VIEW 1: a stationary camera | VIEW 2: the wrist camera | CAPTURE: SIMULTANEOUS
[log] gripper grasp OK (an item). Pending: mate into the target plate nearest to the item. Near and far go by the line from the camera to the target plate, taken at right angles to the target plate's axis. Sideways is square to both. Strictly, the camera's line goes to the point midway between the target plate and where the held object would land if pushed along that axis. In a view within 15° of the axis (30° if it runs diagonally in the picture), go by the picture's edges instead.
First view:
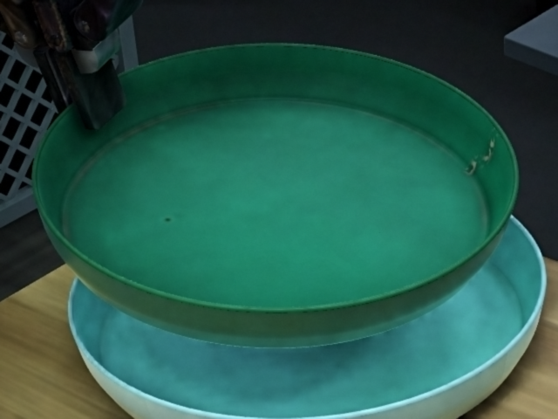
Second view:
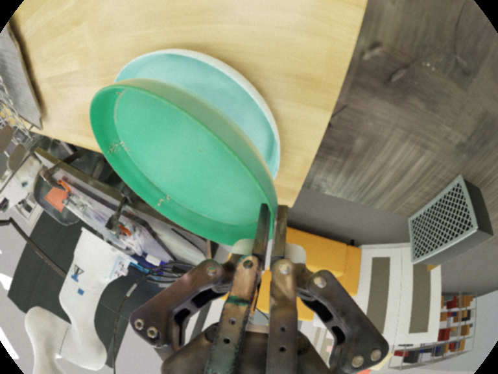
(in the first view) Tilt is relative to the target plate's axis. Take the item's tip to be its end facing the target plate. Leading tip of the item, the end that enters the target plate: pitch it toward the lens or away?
Toward the lens
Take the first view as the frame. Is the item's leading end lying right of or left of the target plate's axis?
left
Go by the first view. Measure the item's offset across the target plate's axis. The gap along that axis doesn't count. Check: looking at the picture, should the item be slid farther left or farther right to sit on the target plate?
Farther right
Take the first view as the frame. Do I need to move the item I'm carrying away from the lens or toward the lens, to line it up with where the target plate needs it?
I need to move it toward the lens.
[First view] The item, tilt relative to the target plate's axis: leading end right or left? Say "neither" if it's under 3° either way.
left
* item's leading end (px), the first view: (275, 213)
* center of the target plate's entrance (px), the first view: (305, 278)
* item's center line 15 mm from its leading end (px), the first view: (275, 180)
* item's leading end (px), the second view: (182, 167)
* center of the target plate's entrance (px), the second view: (182, 145)
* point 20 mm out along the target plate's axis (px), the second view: (172, 160)
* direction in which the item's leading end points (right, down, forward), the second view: [0.40, -0.75, 0.53]
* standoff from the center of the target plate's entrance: 24 mm
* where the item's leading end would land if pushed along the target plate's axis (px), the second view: (194, 148)
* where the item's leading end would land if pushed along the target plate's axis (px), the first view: (280, 267)
